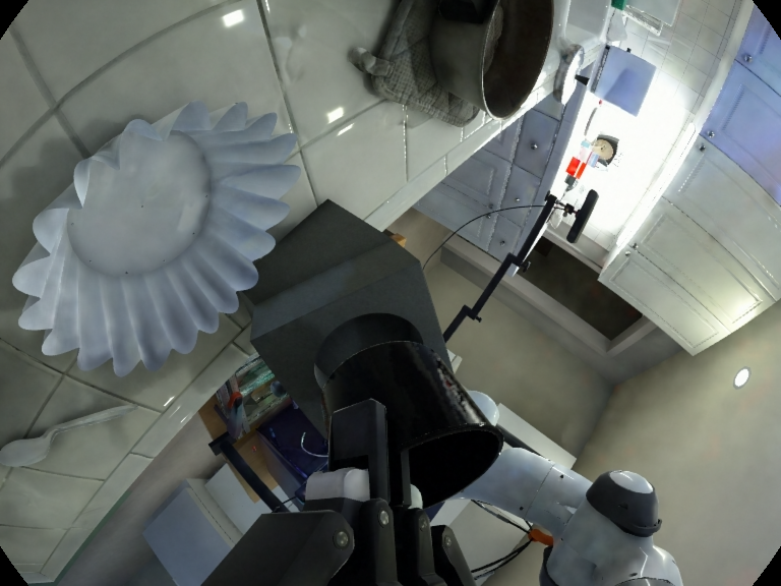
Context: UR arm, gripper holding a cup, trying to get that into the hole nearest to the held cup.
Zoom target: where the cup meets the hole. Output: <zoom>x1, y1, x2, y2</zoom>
<zoom>180, 210, 500, 530</zoom>
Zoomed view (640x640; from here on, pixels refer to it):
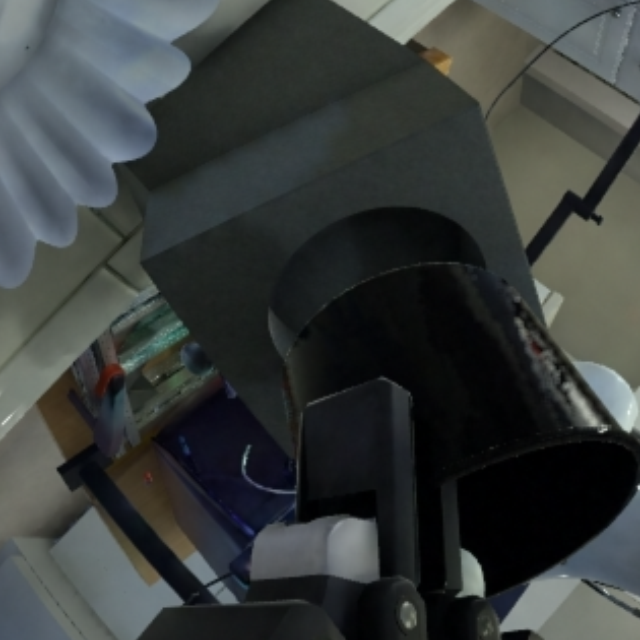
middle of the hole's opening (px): [382, 307]
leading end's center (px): [406, 357]
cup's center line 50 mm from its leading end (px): [475, 506]
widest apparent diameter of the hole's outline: 227 px
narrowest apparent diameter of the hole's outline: 175 px
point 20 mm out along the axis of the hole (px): [399, 346]
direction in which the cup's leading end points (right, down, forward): [-0.32, -0.48, 0.81]
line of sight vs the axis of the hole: 40°
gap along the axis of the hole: 34 mm
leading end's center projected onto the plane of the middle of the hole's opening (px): [375, 289]
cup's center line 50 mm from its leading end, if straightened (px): [473, 497]
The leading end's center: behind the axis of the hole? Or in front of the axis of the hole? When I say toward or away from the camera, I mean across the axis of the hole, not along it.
in front
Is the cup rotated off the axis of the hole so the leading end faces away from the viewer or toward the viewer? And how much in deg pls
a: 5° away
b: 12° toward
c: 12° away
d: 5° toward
d
